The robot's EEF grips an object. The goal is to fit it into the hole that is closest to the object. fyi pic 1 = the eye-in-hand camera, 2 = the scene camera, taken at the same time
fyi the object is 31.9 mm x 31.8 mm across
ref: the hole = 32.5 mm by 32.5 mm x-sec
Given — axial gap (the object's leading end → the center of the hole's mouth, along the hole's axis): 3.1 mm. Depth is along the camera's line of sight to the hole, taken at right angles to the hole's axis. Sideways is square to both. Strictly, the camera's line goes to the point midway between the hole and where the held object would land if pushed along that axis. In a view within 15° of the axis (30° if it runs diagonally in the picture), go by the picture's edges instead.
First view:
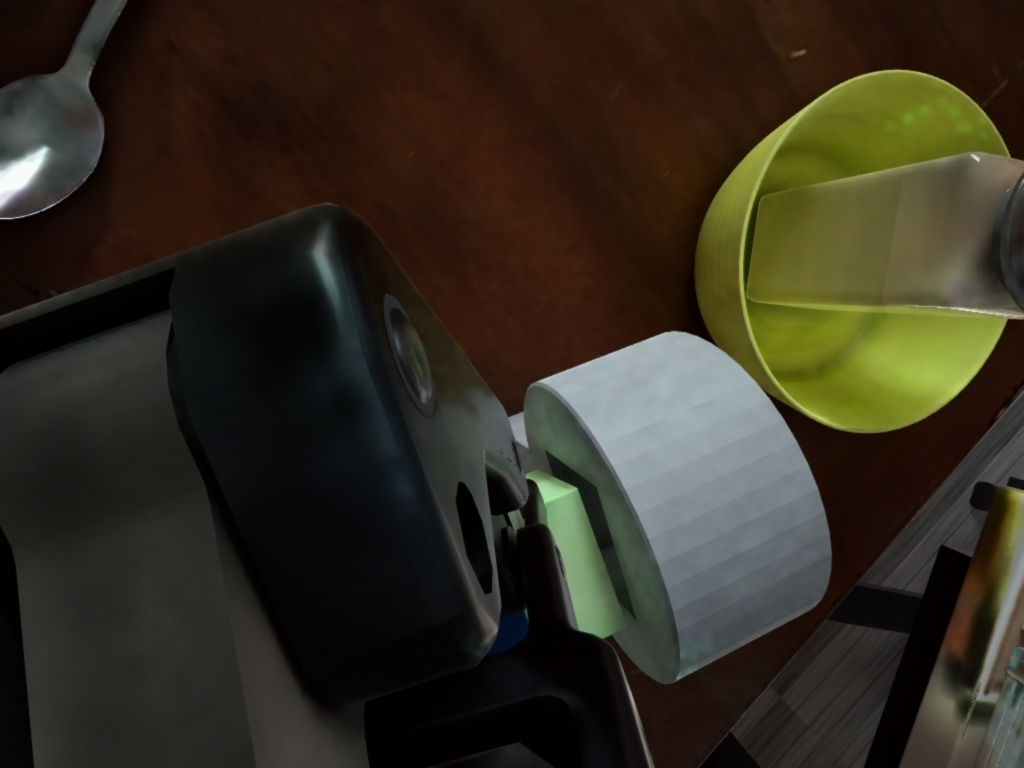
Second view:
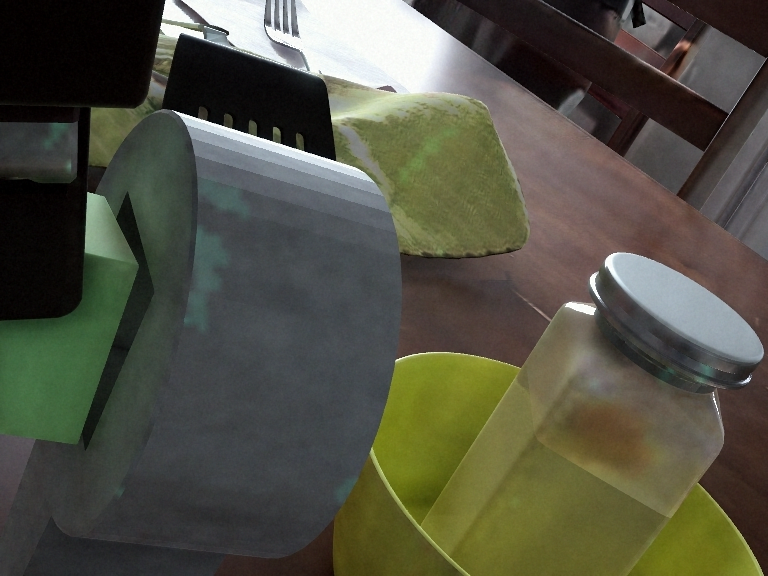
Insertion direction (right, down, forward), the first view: [0.91, -0.35, 0.22]
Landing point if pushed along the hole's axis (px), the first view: [590, 535]
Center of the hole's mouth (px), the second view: [107, 316]
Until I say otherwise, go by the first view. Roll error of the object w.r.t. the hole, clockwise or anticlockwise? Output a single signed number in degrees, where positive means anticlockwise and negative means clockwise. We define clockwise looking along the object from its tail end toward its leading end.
10
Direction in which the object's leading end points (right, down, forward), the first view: [0.91, -0.35, 0.21]
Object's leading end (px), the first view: [578, 540]
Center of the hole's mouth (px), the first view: [586, 527]
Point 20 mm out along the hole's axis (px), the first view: [509, 562]
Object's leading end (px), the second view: [91, 314]
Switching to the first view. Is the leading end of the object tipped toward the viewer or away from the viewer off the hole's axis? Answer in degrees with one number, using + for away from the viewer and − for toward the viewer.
0
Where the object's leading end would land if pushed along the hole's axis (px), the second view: [109, 318]
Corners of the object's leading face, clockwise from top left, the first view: [537, 468], [577, 487], [628, 628], [579, 582]
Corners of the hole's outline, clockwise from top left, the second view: [127, 189], [154, 291], [85, 452], [68, 337]
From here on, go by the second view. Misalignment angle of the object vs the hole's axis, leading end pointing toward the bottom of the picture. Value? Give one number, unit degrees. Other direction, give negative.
0
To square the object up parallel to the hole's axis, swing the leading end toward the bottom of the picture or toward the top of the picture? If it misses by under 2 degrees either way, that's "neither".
neither
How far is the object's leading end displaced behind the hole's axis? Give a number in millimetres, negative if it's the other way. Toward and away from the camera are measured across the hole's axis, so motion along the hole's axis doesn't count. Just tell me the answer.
-1.8
